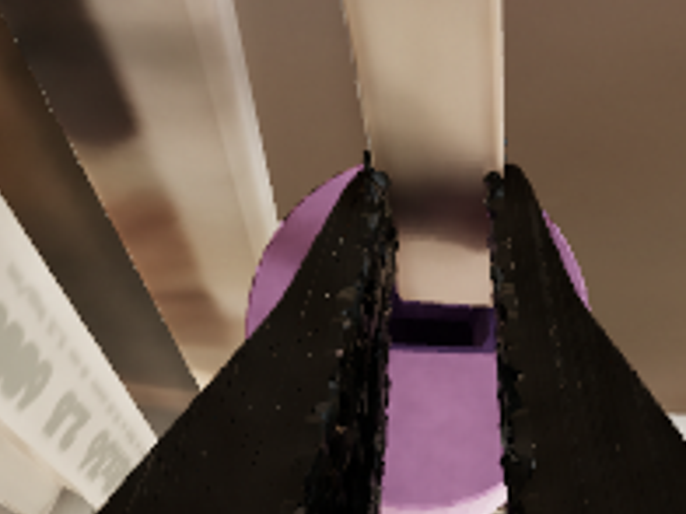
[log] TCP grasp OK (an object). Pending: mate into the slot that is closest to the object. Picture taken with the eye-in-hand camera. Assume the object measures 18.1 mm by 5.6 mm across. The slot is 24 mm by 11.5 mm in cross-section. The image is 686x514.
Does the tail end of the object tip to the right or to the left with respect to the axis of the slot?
left

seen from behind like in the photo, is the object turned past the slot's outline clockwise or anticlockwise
clockwise

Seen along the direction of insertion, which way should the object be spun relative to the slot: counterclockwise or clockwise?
It should be spun counterclockwise.

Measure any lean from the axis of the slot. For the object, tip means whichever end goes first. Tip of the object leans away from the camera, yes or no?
No

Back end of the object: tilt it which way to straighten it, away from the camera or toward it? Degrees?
Toward the camera, 4°

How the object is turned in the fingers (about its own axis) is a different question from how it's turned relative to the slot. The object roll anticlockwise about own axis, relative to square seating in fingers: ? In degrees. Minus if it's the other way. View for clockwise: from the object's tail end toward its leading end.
-6

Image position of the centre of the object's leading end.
[452, 286]

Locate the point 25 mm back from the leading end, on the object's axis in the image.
[444, 211]

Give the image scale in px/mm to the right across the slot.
5.7

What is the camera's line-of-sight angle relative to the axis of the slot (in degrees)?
18

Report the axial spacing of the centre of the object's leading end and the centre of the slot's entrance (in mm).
12

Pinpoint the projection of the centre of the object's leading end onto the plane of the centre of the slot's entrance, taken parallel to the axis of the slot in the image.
[445, 309]

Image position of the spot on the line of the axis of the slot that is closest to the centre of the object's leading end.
[426, 288]
